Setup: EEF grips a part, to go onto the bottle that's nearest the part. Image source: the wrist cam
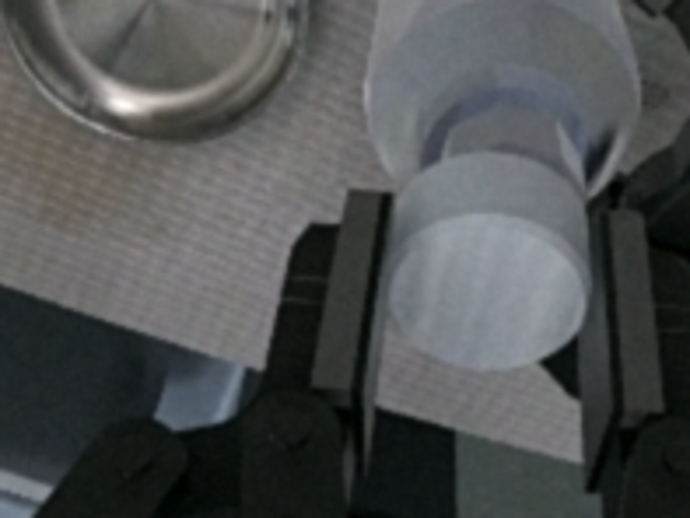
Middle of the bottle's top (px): (512, 208)
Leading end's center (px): (489, 231)
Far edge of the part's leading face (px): (495, 302)
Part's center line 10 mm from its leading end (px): (488, 273)
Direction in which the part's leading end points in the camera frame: [0.03, -0.63, 0.77]
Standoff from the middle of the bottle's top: 9.6 mm
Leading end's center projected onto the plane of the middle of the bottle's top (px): (488, 197)
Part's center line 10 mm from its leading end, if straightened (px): (492, 271)

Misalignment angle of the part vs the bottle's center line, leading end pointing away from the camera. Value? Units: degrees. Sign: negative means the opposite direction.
-2

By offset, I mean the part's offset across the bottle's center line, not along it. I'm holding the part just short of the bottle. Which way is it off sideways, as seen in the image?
Left.

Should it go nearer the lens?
No

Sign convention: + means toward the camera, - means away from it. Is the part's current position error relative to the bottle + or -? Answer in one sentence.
The error is +.

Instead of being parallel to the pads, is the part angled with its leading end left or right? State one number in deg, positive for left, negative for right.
0
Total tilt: 4°
